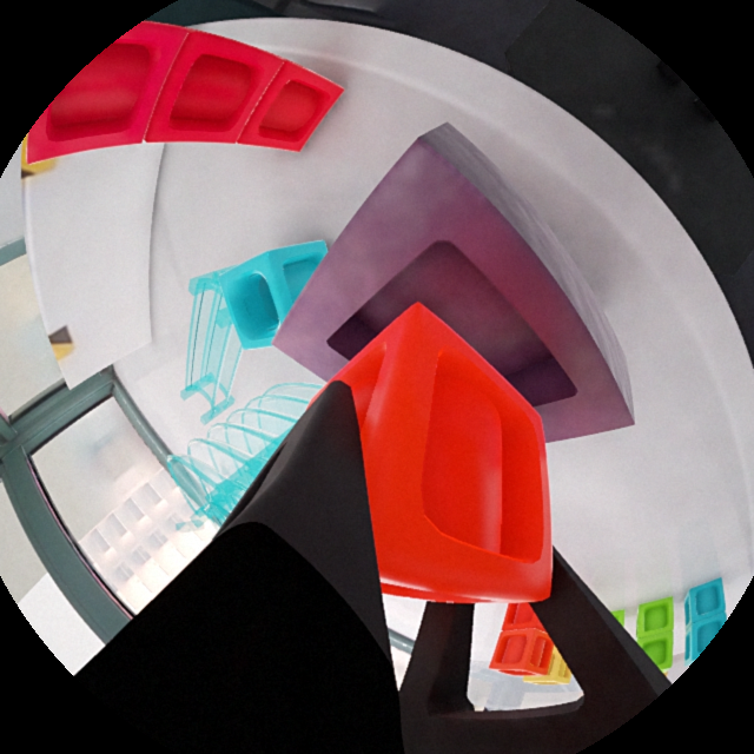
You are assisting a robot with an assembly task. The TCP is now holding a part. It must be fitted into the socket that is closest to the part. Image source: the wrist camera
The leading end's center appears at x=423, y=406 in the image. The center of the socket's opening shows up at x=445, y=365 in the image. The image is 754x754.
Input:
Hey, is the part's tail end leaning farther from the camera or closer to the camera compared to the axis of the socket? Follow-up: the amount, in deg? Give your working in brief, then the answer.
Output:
If it were straight, the part would be seen about 62° from end-on
It's seen about 51° from end-on
Its tail end leans 62 - 51 = 11° closer to the camera, so its leading end points farther from the camera
=> closer, 11 degrees
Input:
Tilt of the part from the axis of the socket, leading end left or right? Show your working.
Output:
Leading end at x=423, y=406
30 mm back along its center line: x=402, y=521
If it were straight, that would be at x=380, y=520
The difference has a component of 19.9 px right
At about 4.82 px/mm, that's 19.9 / 4.82 = 4.1 mm
Its tail end leans asin(4.1 / 30) = 8° that way, so its leading end points left
=> left
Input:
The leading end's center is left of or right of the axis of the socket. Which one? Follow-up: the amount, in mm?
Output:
left, 2.2 mm
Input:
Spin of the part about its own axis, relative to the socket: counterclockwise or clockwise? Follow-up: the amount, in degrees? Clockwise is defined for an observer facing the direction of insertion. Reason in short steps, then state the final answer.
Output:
Across its leading end, its midline runs from x=352, y=356 to x=476, y=444
Matched to the socket, that would run from x=353, y=355 to x=475, y=444
So it's rolled about 0°
=> 0 degrees
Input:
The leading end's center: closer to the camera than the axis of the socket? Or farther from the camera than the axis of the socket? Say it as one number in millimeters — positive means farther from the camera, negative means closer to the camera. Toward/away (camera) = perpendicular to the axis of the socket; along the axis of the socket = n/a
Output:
+7.8
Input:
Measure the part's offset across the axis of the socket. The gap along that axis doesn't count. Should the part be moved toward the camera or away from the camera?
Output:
toward the camera
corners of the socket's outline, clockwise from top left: x=323, y=342, x=443, y=234, x=581, y=394, x=443, y=427
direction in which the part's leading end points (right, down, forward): [0.22, -0.70, 0.68]
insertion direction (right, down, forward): [0.36, -0.79, 0.50]
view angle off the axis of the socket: 53 degrees
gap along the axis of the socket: 8.4 mm
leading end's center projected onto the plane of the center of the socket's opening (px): x=432, y=379
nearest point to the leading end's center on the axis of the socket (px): x=436, y=393
